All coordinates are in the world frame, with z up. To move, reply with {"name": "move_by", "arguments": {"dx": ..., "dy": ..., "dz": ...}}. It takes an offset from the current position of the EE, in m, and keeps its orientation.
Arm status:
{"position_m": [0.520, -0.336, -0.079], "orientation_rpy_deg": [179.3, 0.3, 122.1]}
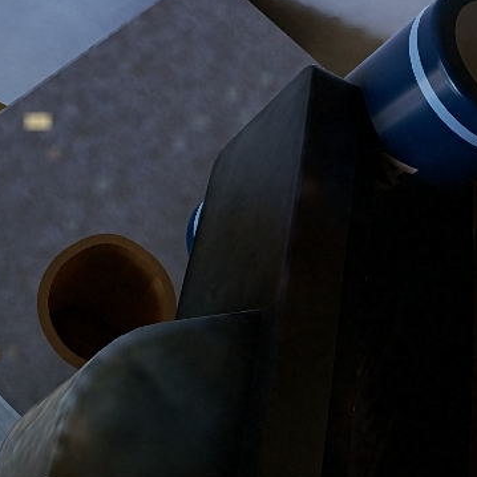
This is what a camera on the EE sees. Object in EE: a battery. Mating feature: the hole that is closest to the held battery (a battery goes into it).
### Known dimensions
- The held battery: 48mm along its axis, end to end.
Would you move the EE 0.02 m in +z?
{"name": "move_by", "arguments": {"dx": 0.000, "dy": 0.000, "dz": 0.020}}
